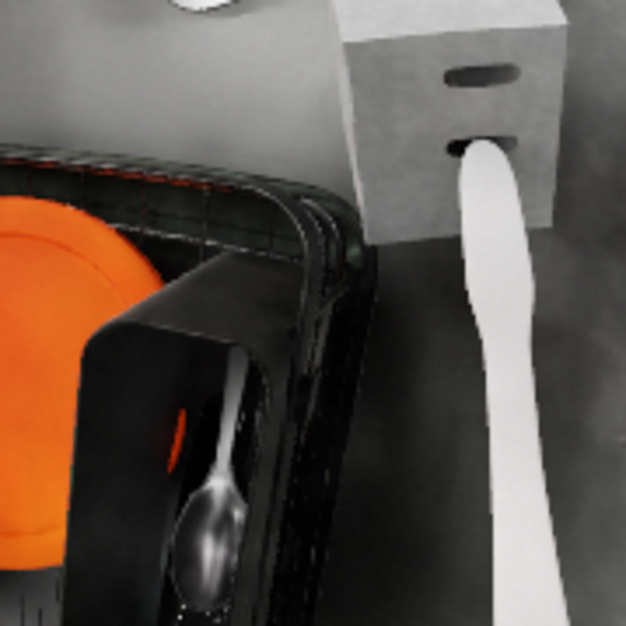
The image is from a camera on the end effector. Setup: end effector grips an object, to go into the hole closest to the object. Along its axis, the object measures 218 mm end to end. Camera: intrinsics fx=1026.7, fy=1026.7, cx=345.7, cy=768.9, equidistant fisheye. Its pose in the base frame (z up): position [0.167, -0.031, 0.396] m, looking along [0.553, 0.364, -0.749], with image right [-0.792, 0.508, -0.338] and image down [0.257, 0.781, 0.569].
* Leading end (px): (482, 142)
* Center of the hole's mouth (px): (481, 147)
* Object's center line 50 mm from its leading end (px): (497, 252)
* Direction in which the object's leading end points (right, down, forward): [0.02, -0.92, 0.39]
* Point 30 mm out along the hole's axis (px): (504, 218)
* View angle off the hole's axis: 40°
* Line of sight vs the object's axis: 32°
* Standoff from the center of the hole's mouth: 2.7 mm
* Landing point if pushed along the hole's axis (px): (480, 136)
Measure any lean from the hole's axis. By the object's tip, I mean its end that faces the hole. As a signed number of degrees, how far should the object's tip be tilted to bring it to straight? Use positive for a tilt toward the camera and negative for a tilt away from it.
+8°
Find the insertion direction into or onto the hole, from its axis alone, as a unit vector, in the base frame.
[0.00, -0.69, -0.72]
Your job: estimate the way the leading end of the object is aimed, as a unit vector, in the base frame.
[-0.04, -0.57, -0.82]
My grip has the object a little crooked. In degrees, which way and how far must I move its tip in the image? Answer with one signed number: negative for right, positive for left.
5°
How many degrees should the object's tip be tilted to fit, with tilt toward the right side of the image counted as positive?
-5°
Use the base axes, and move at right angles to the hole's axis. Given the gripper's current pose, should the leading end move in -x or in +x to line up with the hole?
+x
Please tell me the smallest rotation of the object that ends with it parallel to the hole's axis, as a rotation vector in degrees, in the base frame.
[-9, -1, 1]
